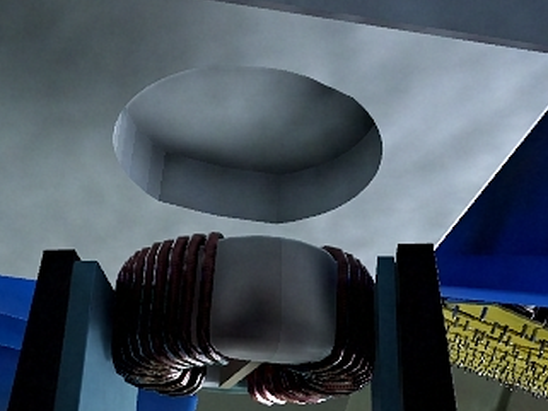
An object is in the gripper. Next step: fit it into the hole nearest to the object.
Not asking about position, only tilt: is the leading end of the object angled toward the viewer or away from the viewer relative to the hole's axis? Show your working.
If it were straight, the object would be seen about 62° from end-on
It's seen about 70° from end-on
Its tail end leans 70 - 62 = 8° away from the viewer, so its leading end points toward the viewer
=> Toward

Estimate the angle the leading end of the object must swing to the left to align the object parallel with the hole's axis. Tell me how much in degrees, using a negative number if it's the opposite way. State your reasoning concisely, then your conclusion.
Leading end at (245, 269)
10 mm back along its center line: (243, 336)
If it were straight, that would be at (240, 332)
The difference has a component of 3.0 px to the right
At about 7.13 px/mm, that's 3.0 / 7.13 = 0.4 mm
Its tail end leans asin(0.4 / 10) = 2° that way, so its leading end points to the left
=> -2

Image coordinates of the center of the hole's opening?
(245, 155)

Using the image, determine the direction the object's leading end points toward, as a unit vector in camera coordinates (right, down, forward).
[0.05, -0.96, 0.29]

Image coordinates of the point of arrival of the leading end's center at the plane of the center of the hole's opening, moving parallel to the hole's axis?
(253, 154)
